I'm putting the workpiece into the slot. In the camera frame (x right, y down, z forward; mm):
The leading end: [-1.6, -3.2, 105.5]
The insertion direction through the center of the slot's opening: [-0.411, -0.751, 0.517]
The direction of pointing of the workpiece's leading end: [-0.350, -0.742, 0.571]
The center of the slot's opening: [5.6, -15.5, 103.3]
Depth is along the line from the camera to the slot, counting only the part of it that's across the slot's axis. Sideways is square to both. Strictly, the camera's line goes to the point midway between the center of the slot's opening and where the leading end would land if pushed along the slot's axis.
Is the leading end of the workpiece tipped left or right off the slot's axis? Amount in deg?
3° right
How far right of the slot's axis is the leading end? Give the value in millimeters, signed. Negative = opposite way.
-13
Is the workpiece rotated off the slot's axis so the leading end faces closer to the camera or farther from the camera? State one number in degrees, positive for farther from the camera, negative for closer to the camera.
4
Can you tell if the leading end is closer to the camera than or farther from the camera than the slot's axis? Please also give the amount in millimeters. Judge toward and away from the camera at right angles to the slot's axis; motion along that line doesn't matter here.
5 mm farther
